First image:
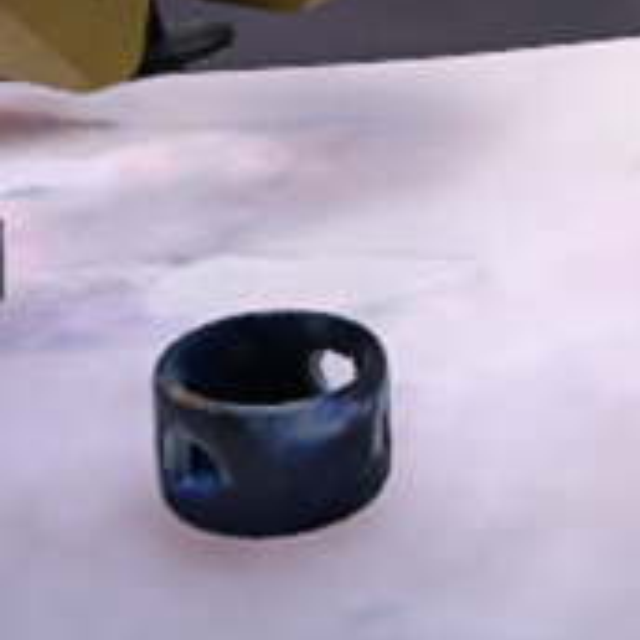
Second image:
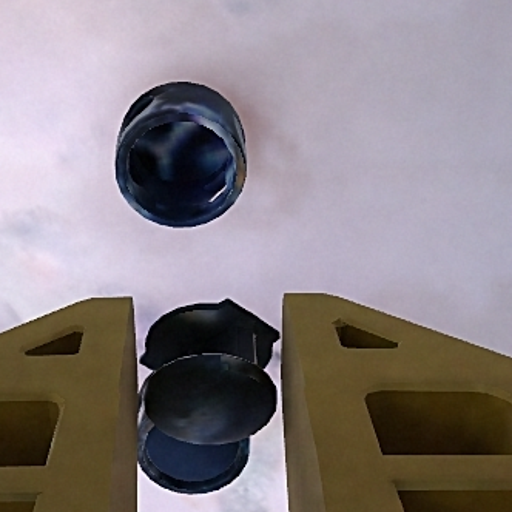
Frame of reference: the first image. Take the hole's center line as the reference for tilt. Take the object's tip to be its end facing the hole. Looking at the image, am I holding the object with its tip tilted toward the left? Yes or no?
No
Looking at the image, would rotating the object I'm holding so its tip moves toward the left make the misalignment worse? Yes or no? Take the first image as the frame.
No
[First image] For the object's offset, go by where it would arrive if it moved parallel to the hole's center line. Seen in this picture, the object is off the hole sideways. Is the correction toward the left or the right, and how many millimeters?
Toward the right, 7.7 mm
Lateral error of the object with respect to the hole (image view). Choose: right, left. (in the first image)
Left
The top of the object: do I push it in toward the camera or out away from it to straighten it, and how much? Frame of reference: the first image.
In toward the camera, 11.6 degrees
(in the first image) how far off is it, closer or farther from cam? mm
farther, 4.5 mm
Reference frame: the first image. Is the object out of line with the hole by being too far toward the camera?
No
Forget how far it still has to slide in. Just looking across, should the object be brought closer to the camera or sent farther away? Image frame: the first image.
closer
